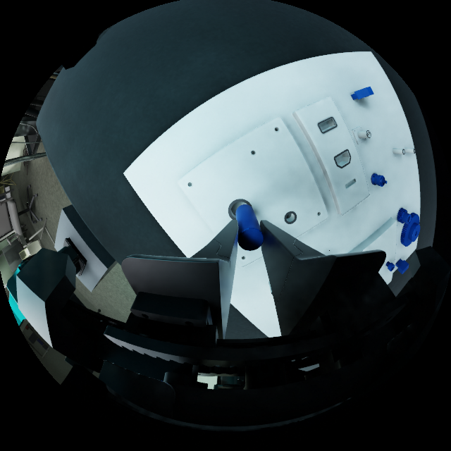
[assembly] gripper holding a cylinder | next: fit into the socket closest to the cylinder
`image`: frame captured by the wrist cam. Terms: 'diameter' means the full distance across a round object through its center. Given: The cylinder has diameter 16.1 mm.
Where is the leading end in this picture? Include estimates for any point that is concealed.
(244, 212)
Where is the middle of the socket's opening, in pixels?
(240, 210)
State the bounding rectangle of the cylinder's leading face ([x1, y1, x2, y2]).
[235, 204, 253, 221]
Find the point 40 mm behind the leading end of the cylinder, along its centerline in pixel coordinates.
(249, 233)
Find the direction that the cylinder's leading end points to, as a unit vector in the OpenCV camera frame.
[0.04, -0.41, 0.91]
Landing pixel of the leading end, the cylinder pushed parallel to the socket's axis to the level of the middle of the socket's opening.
(244, 211)
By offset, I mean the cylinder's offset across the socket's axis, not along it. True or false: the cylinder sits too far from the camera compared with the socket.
True
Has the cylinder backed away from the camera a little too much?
Yes
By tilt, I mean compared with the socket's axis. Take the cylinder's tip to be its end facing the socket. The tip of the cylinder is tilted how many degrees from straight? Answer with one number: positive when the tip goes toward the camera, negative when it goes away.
+1.7°
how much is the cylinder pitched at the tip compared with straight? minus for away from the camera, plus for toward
+1.7°
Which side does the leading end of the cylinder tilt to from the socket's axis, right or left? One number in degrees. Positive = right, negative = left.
-0.3
